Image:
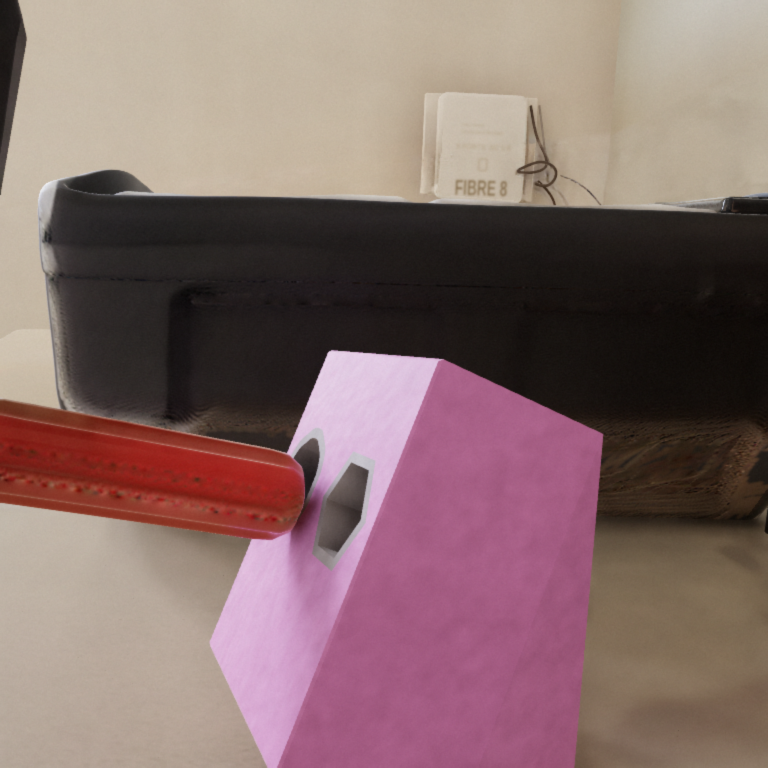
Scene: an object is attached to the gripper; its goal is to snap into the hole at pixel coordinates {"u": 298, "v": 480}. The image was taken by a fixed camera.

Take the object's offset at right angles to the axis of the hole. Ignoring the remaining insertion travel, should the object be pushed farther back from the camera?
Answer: Yes.

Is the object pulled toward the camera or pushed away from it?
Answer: pulled

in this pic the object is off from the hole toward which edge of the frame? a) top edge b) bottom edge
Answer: b

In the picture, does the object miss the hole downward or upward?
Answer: It misses downward in the picture.

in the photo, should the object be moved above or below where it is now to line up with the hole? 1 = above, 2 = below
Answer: 1

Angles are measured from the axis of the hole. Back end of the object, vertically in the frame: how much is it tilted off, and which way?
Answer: 10°, down

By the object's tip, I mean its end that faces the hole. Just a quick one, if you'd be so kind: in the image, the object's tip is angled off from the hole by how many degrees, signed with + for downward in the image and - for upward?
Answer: -10°
